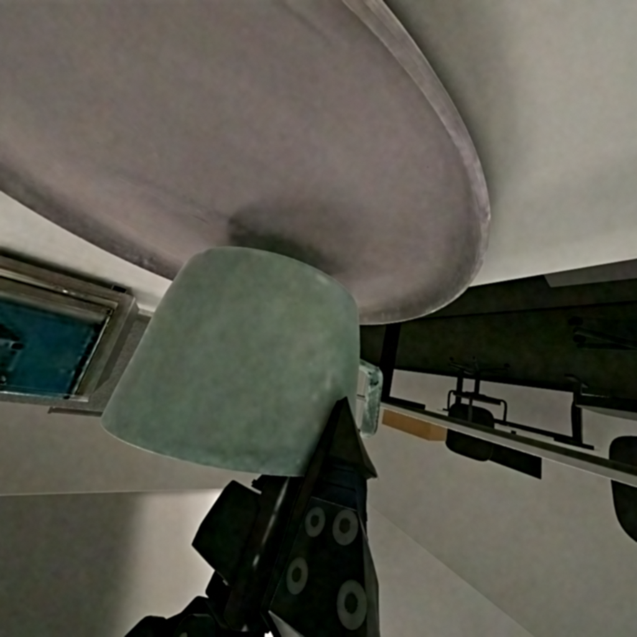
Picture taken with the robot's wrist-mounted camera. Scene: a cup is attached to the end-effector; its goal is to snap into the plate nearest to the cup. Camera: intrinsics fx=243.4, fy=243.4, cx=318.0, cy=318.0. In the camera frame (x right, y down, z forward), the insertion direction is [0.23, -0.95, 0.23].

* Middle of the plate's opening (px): (236, 261)
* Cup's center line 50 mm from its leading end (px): (255, 367)
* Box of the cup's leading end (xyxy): [193, 244, 354, 320]
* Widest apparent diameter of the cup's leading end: 167 px
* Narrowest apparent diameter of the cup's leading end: 62 px
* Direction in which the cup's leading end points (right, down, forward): [0.20, -0.93, 0.31]
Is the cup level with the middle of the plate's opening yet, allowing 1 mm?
No
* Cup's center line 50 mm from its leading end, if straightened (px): (254, 367)
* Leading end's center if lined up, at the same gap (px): (230, 278)
